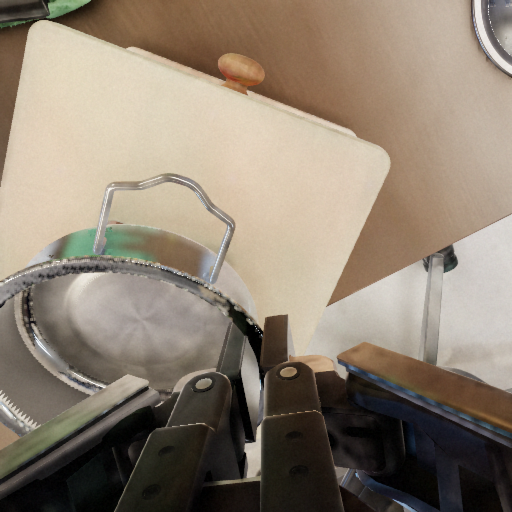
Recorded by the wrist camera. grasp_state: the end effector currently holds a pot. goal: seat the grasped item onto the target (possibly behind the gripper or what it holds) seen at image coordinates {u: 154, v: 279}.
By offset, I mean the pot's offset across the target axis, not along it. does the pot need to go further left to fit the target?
yes
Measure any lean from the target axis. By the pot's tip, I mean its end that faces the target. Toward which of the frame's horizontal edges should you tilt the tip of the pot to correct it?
Toward the bottom edge
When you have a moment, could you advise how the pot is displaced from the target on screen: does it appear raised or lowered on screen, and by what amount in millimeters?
Lowered, 3.0 mm
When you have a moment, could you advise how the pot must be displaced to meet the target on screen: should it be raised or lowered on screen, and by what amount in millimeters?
Raised, 3.0 mm
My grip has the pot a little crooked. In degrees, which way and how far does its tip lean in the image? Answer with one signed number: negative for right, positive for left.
5.7°
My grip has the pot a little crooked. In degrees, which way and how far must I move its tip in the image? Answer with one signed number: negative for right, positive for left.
-5.7°
